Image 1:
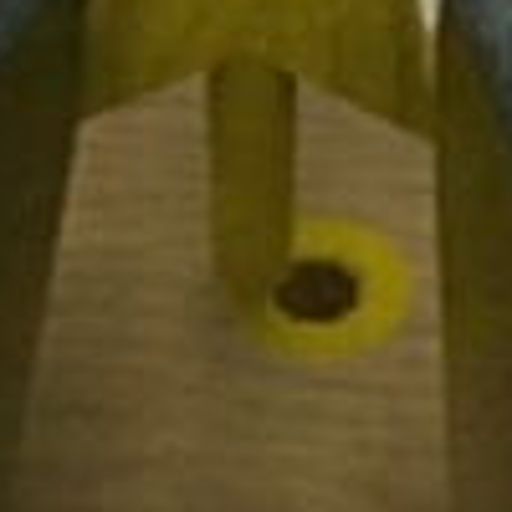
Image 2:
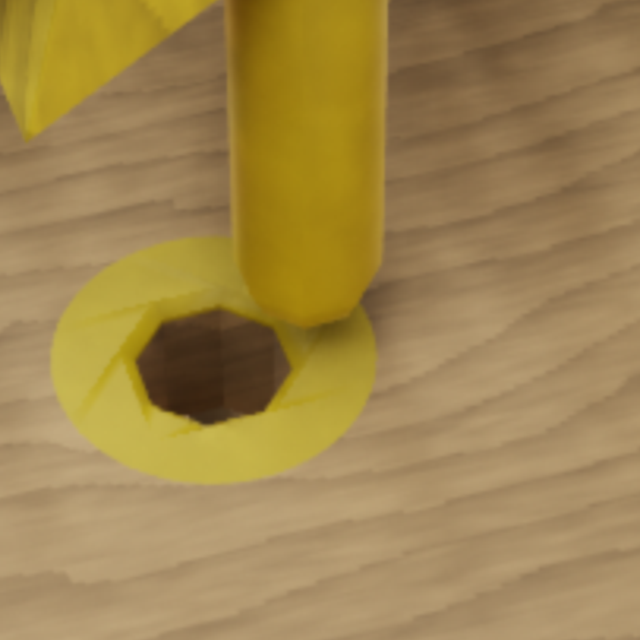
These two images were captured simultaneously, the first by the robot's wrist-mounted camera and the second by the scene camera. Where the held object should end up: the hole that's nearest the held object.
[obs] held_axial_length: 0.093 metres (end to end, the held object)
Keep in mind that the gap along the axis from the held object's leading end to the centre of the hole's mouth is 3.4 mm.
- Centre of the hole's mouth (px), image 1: (315, 286)
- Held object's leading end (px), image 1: (253, 273)
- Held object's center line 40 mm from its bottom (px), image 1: (252, 27)
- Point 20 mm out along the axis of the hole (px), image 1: (319, 177)
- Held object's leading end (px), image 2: (307, 286)
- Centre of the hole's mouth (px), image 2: (212, 355)
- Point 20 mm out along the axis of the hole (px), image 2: (204, 165)
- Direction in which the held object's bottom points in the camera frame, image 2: [0.10, 0.69, 0.72]
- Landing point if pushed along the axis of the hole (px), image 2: (307, 317)
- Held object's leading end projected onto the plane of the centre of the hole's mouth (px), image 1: (253, 290)
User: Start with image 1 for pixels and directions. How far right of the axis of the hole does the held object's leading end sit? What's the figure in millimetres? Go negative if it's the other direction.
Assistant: -7.9
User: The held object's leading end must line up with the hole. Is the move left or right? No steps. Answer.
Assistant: Right
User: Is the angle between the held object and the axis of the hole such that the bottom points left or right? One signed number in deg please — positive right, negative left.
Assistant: 0
